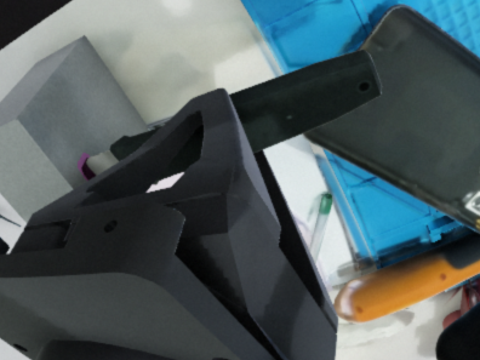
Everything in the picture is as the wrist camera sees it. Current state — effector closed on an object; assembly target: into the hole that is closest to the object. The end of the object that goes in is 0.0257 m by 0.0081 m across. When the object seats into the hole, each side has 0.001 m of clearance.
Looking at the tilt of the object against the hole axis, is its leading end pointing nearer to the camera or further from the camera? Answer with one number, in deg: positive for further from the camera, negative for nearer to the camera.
1.2

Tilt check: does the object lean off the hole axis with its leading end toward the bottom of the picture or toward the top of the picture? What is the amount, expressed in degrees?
Up, 0.9°

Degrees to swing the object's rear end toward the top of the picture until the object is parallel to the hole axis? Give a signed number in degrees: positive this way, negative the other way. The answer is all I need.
0.9

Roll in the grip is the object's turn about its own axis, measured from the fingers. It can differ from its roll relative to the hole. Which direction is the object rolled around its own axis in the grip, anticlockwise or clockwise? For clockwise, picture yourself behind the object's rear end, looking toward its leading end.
Anticlockwise

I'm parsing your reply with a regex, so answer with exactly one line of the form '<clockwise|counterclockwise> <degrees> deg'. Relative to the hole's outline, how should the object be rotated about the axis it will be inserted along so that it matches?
clockwise 9.7 deg

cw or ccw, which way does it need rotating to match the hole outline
cw

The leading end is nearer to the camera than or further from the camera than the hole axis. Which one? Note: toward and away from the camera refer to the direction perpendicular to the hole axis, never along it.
Nearer

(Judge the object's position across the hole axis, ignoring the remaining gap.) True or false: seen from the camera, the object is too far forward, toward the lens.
True

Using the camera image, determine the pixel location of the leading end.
(97,175)

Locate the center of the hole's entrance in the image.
(101,185)

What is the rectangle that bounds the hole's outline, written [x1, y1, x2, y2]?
[80, 155, 121, 214]

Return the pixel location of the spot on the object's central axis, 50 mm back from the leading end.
(198,140)

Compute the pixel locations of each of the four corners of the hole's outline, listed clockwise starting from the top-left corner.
(87,155), (121,199), (115,214), (80,169)

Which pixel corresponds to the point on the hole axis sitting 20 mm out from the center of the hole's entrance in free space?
(138,172)

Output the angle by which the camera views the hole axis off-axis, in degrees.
55.3°

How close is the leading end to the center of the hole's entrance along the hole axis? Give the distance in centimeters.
0.24 cm

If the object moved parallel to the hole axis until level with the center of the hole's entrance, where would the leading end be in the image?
(92,177)

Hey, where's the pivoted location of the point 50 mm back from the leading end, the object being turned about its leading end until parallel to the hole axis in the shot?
(199,138)

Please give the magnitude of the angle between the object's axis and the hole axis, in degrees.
1.6°
